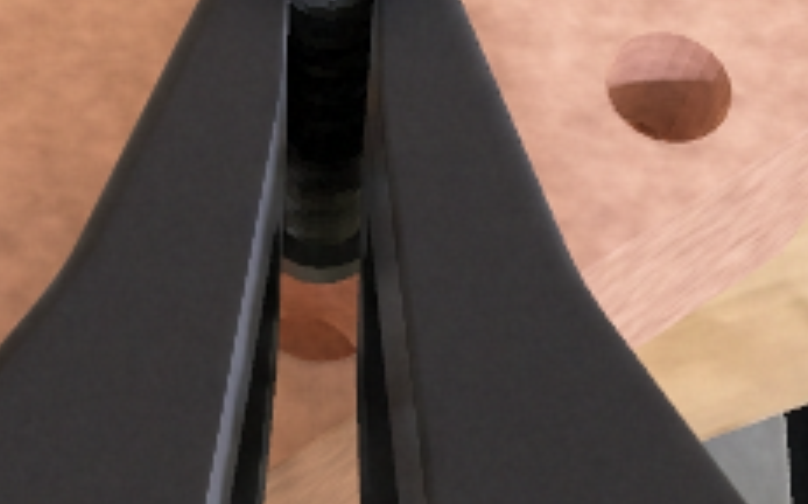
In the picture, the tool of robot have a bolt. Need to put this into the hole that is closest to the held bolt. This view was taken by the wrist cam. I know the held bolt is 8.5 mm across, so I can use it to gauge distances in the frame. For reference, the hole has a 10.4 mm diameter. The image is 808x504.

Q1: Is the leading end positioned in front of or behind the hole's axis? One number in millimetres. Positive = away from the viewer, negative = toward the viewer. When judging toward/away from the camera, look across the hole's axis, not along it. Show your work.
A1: Leading end at (320, 237), hole at (318, 299)
Gap along the axis ≈ 16.9 mm
Pushed straight in, it lands at (296, 340)
Its miss has a component of 45.1 px toward the viewer
Scale that way ≈ 11.99 px/mm
Offset = 45.1 / 11.99 = 3.8 mm
=> -3.8

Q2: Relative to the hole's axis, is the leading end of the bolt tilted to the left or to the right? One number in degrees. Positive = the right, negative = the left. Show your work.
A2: Leading end at (320, 237)
20 mm back along its center line: (327, 84)
If it were straight, that would be at (356, 82)
The difference has a component of 28.5 px to the left
At about 17.01 px/mm, that's 28.5 / 17.01 = 1.7 mm
Its tail end leans asin(1.7 / 20) = 5° that way, so its leading end points to the right
=> 5

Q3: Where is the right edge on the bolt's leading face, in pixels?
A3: (382, 249)

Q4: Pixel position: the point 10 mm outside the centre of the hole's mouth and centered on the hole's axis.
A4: (333, 238)
